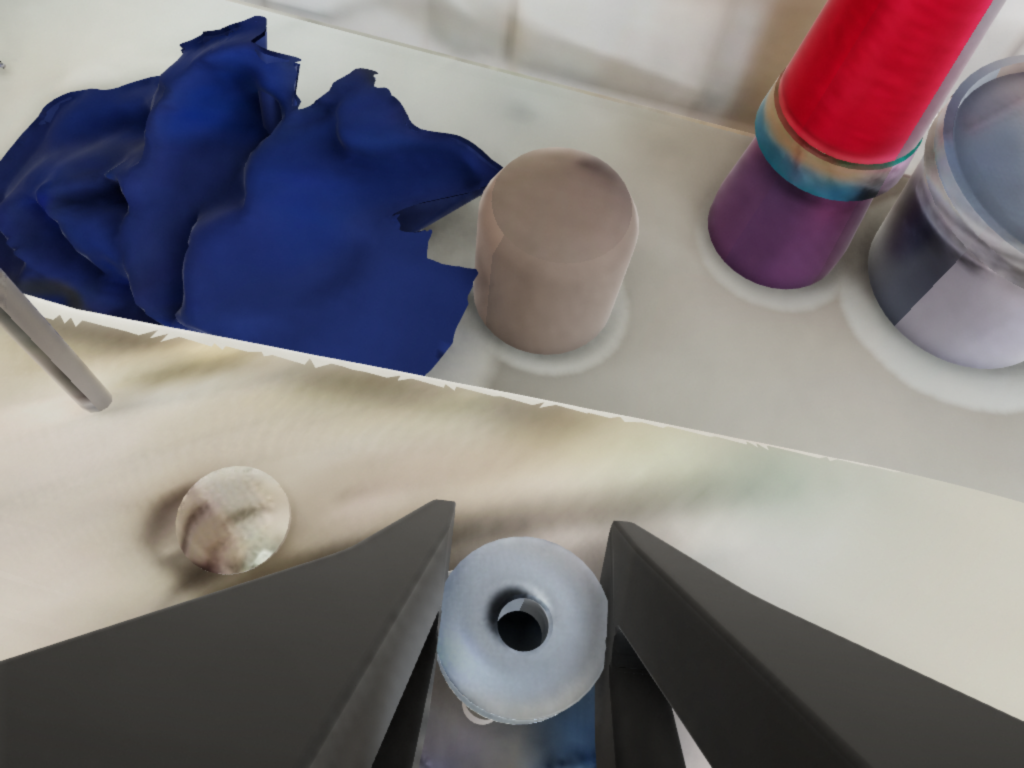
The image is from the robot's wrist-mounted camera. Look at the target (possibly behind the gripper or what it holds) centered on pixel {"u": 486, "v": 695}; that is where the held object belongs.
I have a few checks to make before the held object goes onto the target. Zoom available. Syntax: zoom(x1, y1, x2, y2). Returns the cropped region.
zoom(390, 508, 650, 768)
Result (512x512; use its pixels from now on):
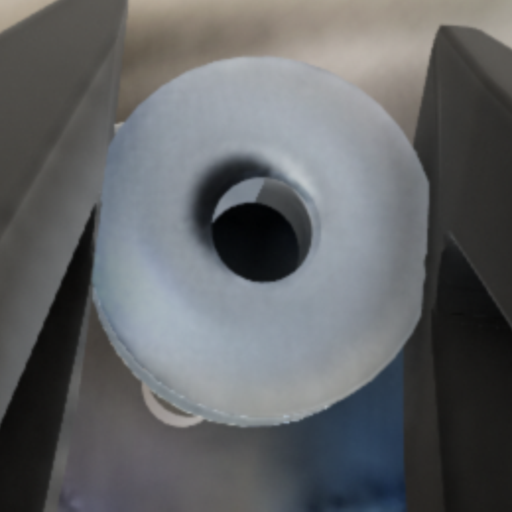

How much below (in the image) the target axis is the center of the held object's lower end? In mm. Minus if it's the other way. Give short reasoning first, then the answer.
Lower end at (251, 251), target at (190, 369)
Gap along the axis ≈ 2.4 mm
Pushed straight on, it lands at (248, 256)
Its miss has a component of 113.7 px toward the top of the picture
Scale that way ≈ 16.29 px/mm
Offset = 113.7 / 16.29 = 7.0 mm
So: -7.0

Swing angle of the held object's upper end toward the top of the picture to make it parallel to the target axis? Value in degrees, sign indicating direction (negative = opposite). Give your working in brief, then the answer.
Lower end at (251, 251)
10 mm back along its center line: (265, 224)
If it were straight, that would be at (265, 226)
The difference has a component of 1.4 px toward the top of the picture
At about 17.54 px/mm, that's 1.4 / 17.54 = 0.1 mm
Its upper end leans asin(0.1 / 10) = 1° that way, so its lower end points toward the bottom of the picture
So: -1
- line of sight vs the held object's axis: 10°
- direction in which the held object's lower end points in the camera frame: [-0.07, 0.42, 0.90]
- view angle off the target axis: 5°
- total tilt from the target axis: 0°
